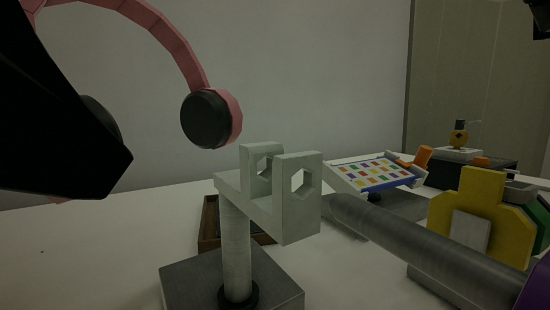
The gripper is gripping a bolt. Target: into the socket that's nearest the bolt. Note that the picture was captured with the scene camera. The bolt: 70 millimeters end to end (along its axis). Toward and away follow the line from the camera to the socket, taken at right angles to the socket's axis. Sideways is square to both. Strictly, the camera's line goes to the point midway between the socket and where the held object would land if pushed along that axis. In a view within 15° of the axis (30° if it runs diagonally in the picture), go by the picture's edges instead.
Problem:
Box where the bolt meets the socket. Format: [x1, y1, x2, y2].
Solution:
[230, 50, 480, 300]
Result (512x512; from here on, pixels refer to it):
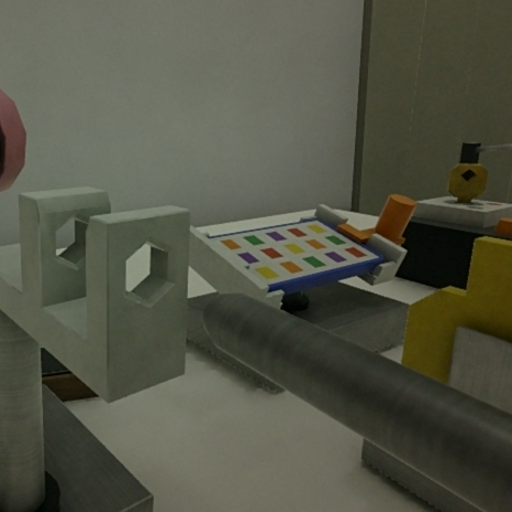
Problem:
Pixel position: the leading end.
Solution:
(217, 313)
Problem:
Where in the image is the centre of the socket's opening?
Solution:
(150, 272)
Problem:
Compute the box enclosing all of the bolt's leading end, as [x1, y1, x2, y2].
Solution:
[198, 289, 235, 336]
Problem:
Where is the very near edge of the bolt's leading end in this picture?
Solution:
(201, 306)
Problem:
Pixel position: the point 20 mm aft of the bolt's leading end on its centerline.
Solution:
(358, 388)
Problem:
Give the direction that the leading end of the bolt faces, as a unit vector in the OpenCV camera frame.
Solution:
[-0.50, -0.21, 0.84]
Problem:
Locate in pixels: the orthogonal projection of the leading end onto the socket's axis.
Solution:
(234, 308)
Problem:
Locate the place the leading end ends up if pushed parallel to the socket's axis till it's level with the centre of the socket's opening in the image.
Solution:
(135, 276)
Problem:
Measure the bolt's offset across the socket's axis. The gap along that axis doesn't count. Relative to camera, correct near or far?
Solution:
Far
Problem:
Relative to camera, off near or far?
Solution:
Near
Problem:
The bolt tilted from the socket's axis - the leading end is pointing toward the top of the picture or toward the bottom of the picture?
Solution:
up
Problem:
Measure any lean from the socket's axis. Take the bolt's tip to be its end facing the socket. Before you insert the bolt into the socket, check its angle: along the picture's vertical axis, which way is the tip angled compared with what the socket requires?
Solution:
Up
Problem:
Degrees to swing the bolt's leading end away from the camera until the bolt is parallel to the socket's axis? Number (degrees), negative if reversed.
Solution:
-1
